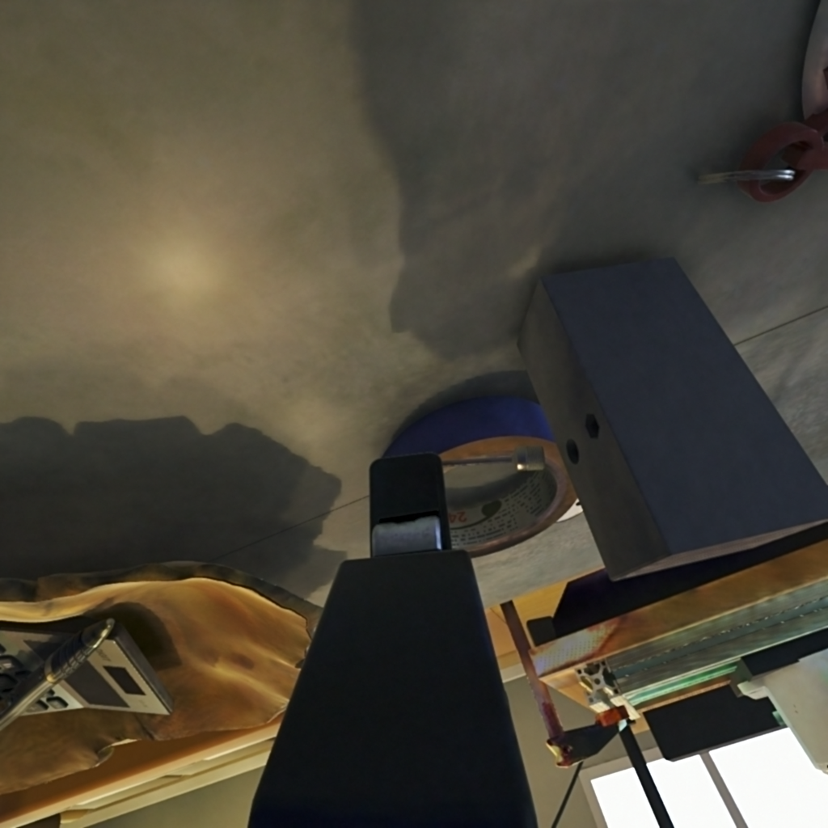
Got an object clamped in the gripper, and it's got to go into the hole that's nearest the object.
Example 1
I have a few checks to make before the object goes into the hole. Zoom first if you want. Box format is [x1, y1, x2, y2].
[440, 340, 630, 530]
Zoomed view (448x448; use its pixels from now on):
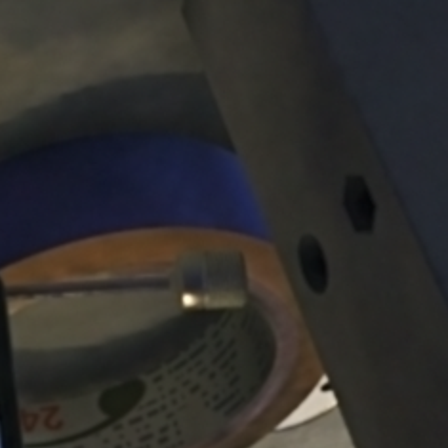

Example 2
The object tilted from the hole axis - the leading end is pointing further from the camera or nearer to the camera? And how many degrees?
11 degrees nearer

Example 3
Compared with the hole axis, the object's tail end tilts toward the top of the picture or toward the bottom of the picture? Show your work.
Leading end at [242, 277]
30 mm back along its center line: [10, 292]
If it were straight, that would be at [17, 321]
The difference has a component of 30.6 px toward the top of the picture
At about 7.85 px/mm, that's 30.6 / 7.85 = 3.9 mm
Its tail end leans asin(3.9 / 30) = 7° that way, so its leading end points toward the bottom of the picture
Answer: up

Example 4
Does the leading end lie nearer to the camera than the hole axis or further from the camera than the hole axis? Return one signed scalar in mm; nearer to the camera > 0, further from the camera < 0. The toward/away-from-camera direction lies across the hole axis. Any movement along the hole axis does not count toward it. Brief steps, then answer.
Leading end at [242, 277], hole at [312, 263]
Gap along the axis ≈ 12.1 mm
Pushed straight in, it lands at [330, 260]
Its miss has a component of 17.8 px nearer to the camera
Scale that way ≈ 3.34 px/mm
Offset = 17.8 / 3.34 = 5.3 mm
Answer: +5.3

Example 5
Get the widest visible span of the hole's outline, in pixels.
63

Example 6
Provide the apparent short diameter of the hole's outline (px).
27

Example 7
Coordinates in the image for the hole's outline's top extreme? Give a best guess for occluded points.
[305, 232]

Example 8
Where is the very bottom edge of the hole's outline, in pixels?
[320, 294]

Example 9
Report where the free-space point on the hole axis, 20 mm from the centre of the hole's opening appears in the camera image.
[172, 291]

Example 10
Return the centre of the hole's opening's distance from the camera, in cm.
15.8 cm

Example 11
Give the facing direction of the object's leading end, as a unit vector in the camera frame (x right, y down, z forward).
[0.99, -0.08, -0.09]

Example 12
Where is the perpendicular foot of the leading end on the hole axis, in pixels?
[228, 280]
